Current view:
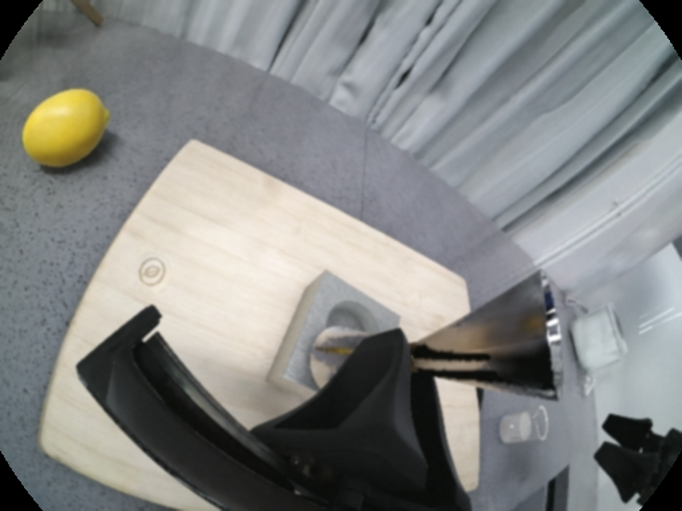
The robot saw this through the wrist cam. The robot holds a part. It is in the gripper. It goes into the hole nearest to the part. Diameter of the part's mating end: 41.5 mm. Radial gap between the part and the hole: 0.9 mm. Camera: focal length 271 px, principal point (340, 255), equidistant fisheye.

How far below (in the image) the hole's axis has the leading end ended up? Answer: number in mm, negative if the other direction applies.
13.9

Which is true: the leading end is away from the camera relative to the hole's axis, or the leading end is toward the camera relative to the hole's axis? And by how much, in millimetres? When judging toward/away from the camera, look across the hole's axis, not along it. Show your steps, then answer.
Leading end at (339, 361), hole at (355, 331)
Gap along the axis ≈ 6.1 mm
Pushed straight in, it lands at (334, 362)
Its miss has a component of 30.9 px toward the camera
Scale that way ≈ 1.31 px/mm
Offset = 30.9 / 1.31 = 23.6 mm
Final answer: 23.6 mm toward

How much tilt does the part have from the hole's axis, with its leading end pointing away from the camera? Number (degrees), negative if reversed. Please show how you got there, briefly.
Leading end at (339, 361)
50 mm back along its center line: (411, 357)
If it were straight, that would be at (399, 340)
The difference has a component of 6.8 px away from the camera
At about 1.55 px/mm, that's 6.8 / 1.55 = 4.4 mm
Its rear end leans asin(4.4 / 50) = 5° that way, so its leading end points toward the camera
Final answer: -5

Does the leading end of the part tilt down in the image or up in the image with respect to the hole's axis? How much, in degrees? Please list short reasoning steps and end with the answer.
Leading end at (339, 361)
50 mm back along its center line: (411, 357)
If it were straight, that would be at (399, 340)
The difference has a component of 20.9 px down in the image
At about 2.18 px/mm, that's 20.9 / 2.18 = 9.6 mm
Its rear end leans asin(9.6 / 50) = 11° that way, so its leading end points up in the image
Final answer: 11° up
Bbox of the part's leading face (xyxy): [310, 326, 365, 396]
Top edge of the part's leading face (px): (330, 327)
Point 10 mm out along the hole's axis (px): (364, 327)
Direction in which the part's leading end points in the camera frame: [-0.65, 0.30, 0.70]
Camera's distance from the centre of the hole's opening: 17.9 cm
